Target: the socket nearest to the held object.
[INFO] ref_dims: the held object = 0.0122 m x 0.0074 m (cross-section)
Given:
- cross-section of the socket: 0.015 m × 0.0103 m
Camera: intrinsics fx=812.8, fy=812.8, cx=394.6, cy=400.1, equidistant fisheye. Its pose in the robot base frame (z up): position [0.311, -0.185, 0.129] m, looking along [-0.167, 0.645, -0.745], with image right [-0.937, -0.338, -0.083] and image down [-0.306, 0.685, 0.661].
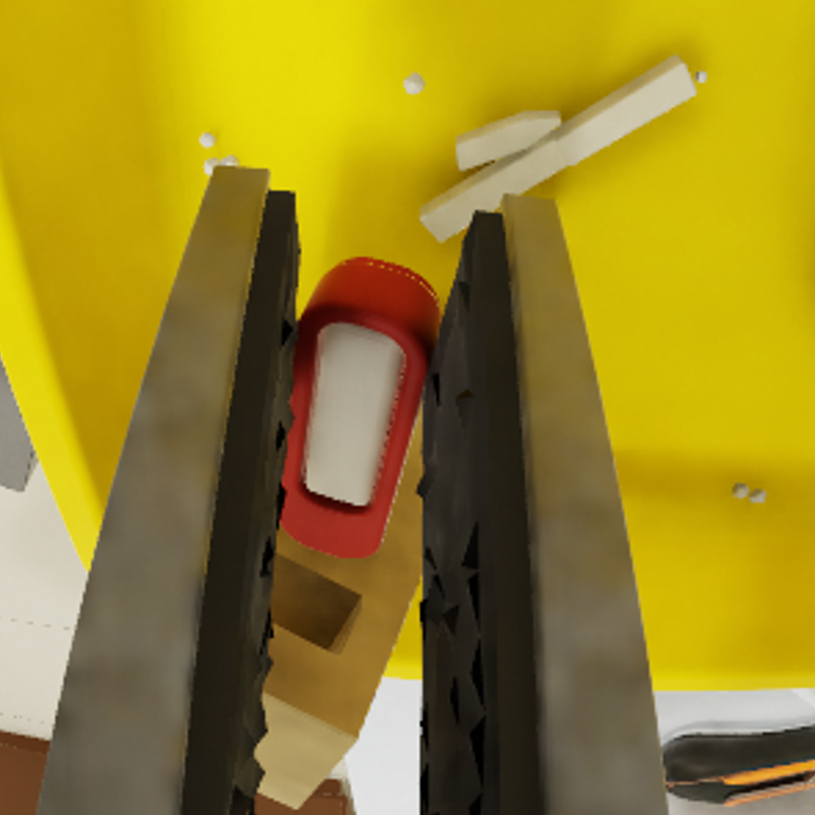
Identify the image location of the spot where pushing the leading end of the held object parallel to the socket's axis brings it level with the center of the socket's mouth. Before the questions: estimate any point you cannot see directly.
(304, 588)
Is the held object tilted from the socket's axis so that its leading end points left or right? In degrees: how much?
8° right
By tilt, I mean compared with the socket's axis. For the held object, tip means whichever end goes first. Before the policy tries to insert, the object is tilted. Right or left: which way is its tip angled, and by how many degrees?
Right, 8 degrees
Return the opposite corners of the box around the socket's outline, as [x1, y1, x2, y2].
[233, 547, 366, 656]
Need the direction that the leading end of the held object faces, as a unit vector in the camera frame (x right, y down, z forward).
[-0.16, 0.65, 0.74]
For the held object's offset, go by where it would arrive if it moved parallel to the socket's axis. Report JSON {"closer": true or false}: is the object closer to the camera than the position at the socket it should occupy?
{"closer": false}
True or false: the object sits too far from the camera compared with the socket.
True
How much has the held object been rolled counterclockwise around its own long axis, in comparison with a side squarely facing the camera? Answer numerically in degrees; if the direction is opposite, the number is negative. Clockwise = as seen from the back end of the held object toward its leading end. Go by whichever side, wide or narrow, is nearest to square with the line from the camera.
-8
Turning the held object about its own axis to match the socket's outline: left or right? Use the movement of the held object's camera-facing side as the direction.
left
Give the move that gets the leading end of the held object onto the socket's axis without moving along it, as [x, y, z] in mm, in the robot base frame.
[0.0, 0.0, 2.0]
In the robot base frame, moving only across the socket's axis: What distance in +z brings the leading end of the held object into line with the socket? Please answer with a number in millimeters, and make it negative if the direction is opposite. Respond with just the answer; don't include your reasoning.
2.0
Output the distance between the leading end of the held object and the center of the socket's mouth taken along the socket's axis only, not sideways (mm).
13.6
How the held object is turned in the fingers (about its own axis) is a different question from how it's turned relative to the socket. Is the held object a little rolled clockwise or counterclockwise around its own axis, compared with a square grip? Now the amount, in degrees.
14° clockwise
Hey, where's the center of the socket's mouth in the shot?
(301, 600)
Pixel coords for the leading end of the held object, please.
(333, 530)
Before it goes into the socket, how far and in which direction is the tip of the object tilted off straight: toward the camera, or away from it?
8° away from the camera
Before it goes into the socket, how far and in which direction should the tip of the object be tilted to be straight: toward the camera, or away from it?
8° toward the camera
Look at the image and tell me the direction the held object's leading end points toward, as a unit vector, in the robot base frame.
[-0.18, 0.98, -0.11]
